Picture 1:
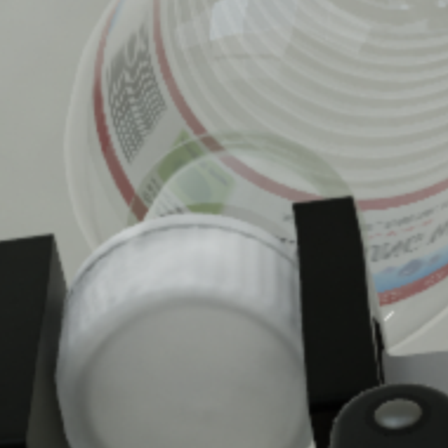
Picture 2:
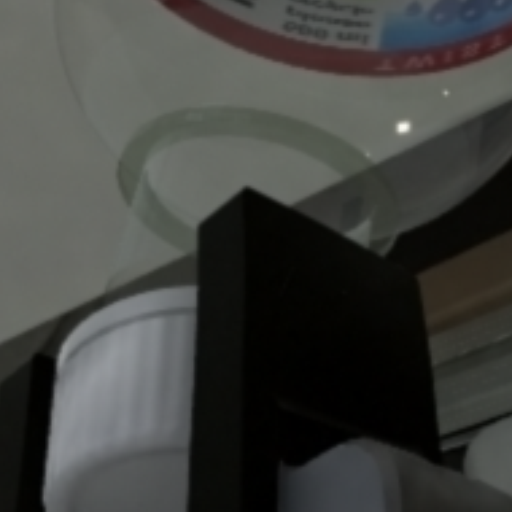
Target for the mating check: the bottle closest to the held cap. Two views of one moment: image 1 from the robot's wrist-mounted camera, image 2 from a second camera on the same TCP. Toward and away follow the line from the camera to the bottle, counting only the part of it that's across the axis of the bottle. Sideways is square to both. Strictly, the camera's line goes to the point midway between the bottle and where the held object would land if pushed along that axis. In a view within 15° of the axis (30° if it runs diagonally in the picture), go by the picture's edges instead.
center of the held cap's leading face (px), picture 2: [203, 376]
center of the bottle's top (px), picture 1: [245, 248]
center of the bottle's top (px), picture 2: [255, 206]
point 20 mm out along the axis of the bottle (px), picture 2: [211, 385]
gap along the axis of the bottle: 18.3 mm
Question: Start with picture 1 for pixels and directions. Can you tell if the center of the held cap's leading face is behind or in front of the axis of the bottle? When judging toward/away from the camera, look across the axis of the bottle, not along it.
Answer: behind
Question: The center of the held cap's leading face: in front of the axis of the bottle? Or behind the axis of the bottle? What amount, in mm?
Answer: behind, 1.3 mm
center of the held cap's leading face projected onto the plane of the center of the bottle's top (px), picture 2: [243, 214]
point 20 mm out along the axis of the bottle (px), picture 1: [208, 330]
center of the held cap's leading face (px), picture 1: [191, 325]
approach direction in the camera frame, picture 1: [0.19, -0.33, 0.93]
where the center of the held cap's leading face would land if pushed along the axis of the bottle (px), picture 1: [227, 250]
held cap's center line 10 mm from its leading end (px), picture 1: [190, 376]
